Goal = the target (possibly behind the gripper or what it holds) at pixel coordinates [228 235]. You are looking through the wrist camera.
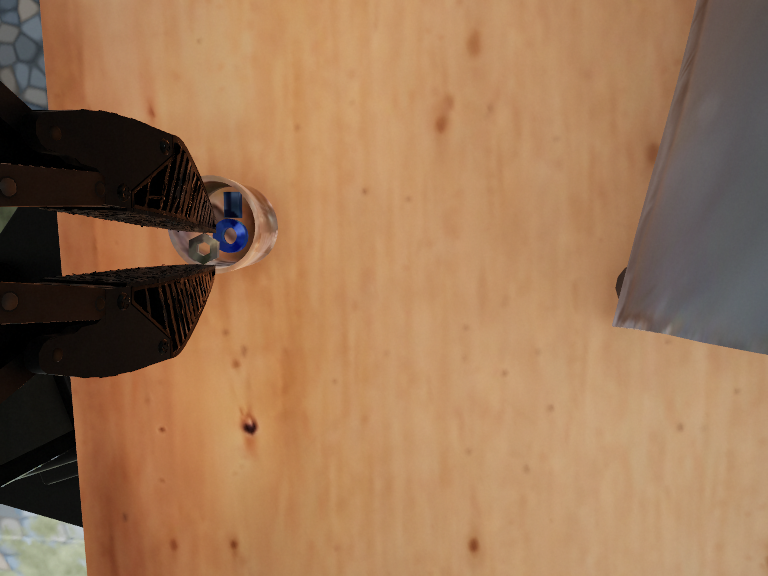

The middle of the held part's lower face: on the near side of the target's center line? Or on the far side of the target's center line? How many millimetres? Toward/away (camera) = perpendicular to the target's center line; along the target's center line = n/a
Near side, 0.7 mm
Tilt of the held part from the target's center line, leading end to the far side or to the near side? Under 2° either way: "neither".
Far side
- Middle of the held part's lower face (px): (205, 248)
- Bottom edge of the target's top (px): (228, 252)
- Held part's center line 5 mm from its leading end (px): (203, 248)
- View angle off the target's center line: 25°
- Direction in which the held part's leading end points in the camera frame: [-0.19, -0.08, 0.98]
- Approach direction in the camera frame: [0.12, -0.08, 0.99]
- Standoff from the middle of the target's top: 23.0 mm
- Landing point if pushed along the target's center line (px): (229, 248)
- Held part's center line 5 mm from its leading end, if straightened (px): (199, 248)
